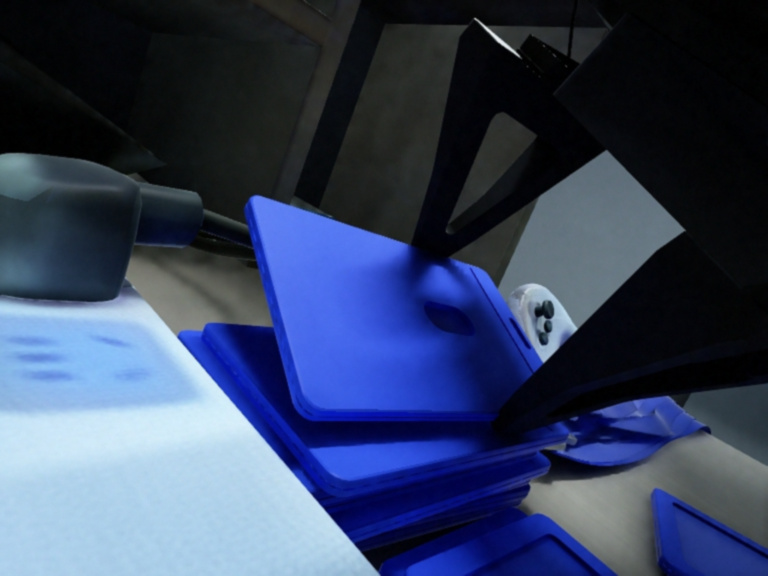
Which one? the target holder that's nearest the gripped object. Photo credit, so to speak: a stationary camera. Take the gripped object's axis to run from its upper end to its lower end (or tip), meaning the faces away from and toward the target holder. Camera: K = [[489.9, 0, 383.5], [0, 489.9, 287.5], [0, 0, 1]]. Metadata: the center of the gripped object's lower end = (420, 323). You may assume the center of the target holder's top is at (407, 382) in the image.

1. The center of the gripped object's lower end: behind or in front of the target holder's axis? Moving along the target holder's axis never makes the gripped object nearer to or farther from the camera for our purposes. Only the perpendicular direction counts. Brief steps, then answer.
Lower end at (420, 323), target holder at (407, 382)
Gap along the axis ≈ 18.5 mm
Pushed straight on, it lands at (398, 374)
Its miss has a component of 3.6 px away from the viewer
Scale that way ≈ 1.09 px/mm
Offset = 3.6 / 1.09 = 3.3 mm
So: behind
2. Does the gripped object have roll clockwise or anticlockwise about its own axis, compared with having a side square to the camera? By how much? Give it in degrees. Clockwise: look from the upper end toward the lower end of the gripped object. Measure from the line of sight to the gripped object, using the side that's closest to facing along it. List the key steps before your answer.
Across its lower end, its midline runs from (384, 246) to (467, 421)
Square to the camera, that would run from (345, 246) to (498, 403)
So it's rolled about 35° clockwise
So: 35° clockwise
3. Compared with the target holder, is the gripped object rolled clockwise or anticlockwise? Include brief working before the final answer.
Across its lower end, its midline runs from (384, 246) to (467, 421)
Matched to the target holder, that would run from (376, 244) to (475, 421)
So it's rolled about 6° clockwise
So: clockwise
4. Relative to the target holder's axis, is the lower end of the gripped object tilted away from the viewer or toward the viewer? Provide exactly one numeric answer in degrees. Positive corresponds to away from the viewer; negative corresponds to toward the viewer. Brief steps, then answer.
If it were straight, the gripped object would be seen about 77° from end-on
It's seen about 60° from end-on
Its upper end leans 77 - 60 = 17° toward the viewer, so its lower end points away from the viewer
So: 17
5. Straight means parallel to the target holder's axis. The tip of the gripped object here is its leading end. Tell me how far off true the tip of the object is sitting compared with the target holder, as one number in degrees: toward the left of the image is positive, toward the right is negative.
20°
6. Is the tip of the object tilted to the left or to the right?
The tip is tilted to the left.
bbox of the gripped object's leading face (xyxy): [240, 201, 566, 422]
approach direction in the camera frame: [-0.37, 0.91, 0.20]
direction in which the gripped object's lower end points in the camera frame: [-0.59, 0.64, 0.49]
